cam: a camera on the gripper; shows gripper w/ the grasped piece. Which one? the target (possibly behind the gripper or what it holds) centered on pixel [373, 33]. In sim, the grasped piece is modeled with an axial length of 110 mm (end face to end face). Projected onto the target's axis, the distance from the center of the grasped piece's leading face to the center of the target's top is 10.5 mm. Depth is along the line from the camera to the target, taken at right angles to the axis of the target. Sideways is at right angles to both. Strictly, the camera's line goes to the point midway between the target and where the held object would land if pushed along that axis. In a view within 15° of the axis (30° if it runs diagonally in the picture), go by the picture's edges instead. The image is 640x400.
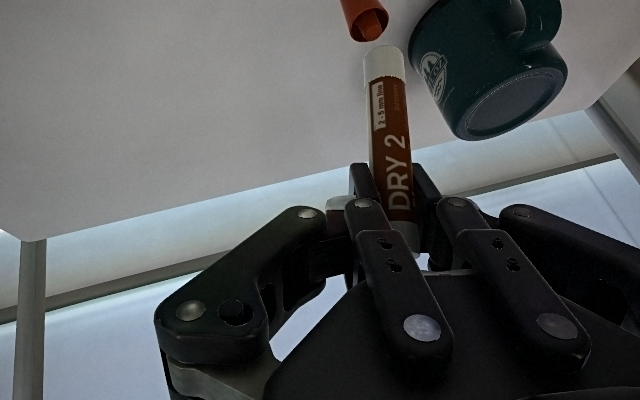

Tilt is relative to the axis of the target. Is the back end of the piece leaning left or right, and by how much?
Left, 17°

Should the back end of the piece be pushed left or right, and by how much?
Right, 17°

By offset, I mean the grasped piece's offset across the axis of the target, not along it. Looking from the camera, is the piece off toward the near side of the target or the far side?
Far side

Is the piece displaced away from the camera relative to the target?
Yes
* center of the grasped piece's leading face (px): [383, 58]
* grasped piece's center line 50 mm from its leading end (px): [390, 157]
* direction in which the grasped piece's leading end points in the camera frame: [0.00, -0.93, 0.38]
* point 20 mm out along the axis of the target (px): [389, 65]
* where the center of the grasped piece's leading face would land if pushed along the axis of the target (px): [375, 42]
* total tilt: 17°
